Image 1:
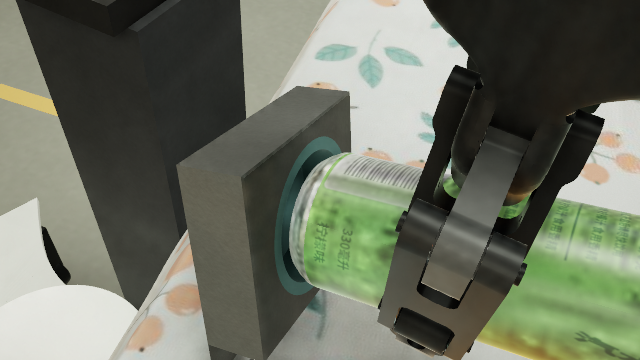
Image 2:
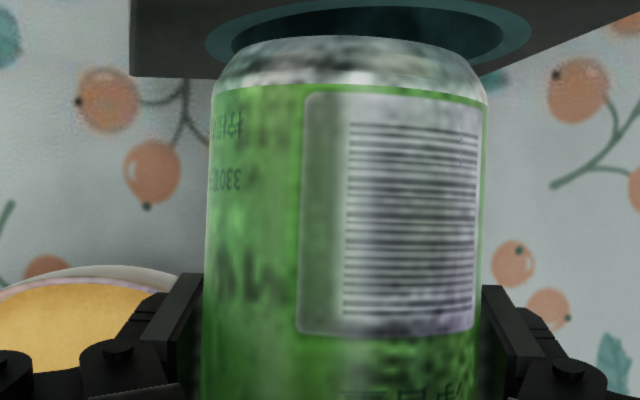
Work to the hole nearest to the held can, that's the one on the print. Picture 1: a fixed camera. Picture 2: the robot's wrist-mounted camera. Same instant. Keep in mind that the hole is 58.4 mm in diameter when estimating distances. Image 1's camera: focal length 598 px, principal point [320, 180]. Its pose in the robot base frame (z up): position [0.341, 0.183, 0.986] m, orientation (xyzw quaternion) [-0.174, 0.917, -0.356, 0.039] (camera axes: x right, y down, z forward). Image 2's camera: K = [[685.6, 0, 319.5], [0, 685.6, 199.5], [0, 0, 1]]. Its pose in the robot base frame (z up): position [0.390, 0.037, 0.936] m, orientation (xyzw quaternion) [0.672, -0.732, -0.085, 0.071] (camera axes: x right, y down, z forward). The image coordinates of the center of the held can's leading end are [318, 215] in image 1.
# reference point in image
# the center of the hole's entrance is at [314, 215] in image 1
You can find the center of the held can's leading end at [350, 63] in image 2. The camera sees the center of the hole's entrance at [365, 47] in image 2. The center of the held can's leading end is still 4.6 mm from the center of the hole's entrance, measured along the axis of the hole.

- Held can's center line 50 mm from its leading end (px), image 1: [432, 246]
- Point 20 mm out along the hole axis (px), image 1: [357, 224]
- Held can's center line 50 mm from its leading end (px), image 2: [340, 300]
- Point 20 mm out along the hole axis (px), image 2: [367, 138]
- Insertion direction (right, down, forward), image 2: [-0.02, -1.00, 0.03]
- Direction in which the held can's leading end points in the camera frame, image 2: [0.04, -1.00, 0.01]
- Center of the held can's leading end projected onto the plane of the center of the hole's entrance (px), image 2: [350, 41]
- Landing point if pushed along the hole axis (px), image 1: [309, 213]

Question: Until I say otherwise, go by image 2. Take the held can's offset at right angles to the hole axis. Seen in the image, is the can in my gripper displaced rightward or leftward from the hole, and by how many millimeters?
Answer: Leftward, 3.3 mm

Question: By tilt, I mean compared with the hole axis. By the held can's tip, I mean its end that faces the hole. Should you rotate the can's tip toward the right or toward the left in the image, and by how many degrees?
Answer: Toward the left, 4°

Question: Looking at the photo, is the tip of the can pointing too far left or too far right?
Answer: It's pointing too far right.

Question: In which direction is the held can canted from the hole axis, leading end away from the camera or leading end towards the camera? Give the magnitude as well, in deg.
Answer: Towards, 1°

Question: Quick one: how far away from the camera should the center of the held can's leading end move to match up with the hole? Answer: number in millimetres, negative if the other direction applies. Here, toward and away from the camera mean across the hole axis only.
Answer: 5.4

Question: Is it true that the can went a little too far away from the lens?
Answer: No

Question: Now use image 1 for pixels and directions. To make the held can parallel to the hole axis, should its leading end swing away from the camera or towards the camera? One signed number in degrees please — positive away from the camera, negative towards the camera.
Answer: -1

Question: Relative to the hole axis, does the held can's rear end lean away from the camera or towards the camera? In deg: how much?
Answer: Towards, 1°
